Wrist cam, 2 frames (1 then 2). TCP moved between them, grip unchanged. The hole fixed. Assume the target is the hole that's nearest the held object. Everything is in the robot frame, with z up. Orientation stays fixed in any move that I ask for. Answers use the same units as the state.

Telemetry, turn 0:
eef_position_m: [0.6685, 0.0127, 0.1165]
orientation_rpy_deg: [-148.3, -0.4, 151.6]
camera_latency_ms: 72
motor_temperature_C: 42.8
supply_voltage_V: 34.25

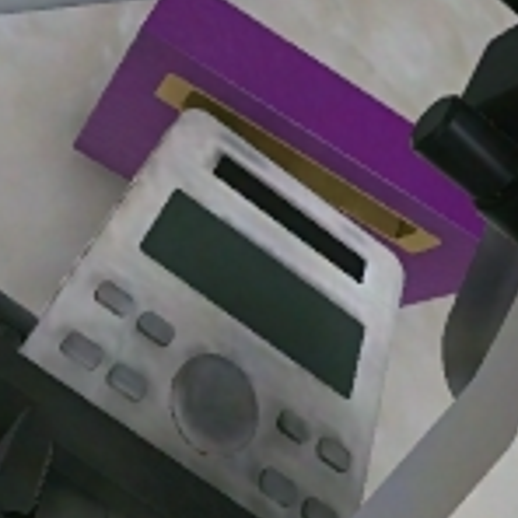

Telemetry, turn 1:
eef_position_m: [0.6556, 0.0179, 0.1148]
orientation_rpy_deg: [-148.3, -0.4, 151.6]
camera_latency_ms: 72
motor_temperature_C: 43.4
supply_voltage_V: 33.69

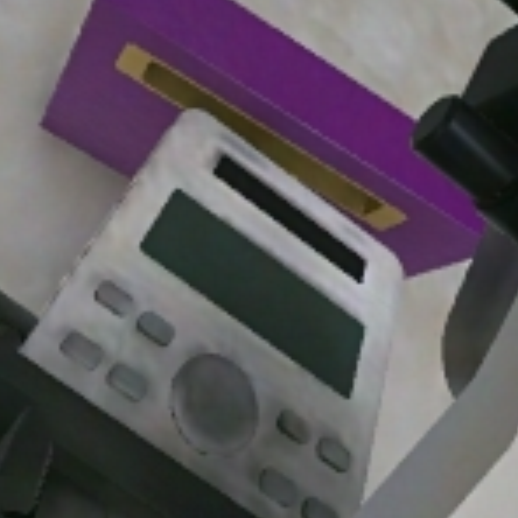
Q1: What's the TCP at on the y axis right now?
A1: 0.0179
